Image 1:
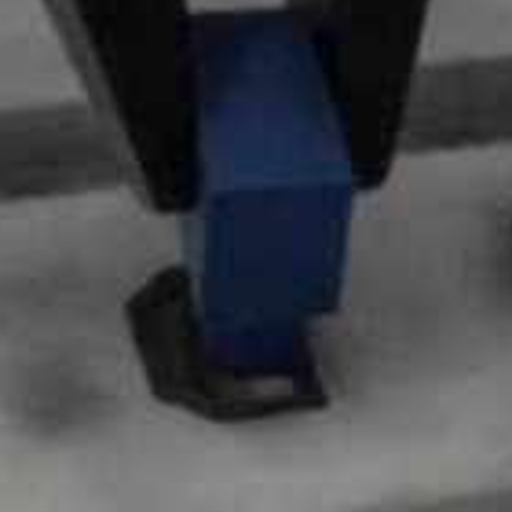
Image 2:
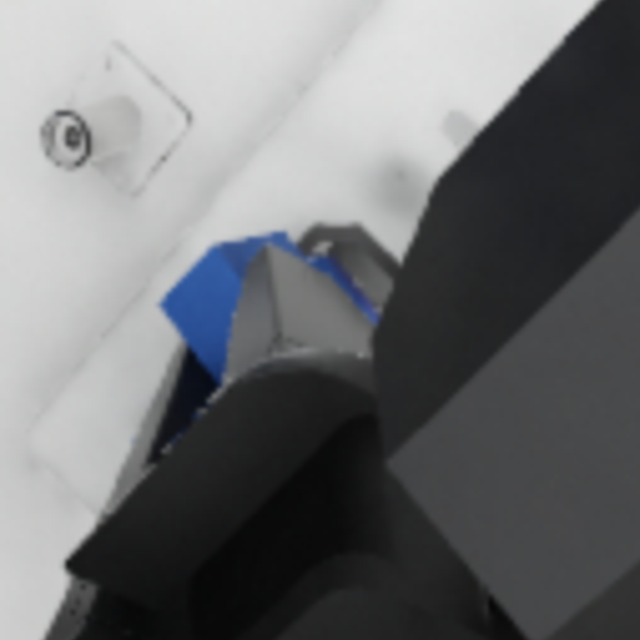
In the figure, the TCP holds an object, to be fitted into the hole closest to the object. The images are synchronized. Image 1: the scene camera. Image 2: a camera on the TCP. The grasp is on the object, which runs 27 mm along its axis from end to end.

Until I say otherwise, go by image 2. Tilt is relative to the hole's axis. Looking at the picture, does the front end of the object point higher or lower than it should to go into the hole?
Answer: lower

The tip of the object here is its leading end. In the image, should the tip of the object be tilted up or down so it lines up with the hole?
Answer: up

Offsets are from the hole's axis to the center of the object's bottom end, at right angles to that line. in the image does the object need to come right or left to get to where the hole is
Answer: right

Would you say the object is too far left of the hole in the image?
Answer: Yes

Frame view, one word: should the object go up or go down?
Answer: up

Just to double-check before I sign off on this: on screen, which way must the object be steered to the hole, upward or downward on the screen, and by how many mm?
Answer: Upward, 1.0 mm

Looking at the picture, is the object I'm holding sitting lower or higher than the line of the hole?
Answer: lower

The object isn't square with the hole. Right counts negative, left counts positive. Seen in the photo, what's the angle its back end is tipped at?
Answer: 8°

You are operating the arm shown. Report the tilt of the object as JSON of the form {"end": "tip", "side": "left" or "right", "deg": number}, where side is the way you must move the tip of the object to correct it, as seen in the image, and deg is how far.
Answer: {"end": "tip", "side": "left", "deg": 8}

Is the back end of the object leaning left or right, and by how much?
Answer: Left, 8°
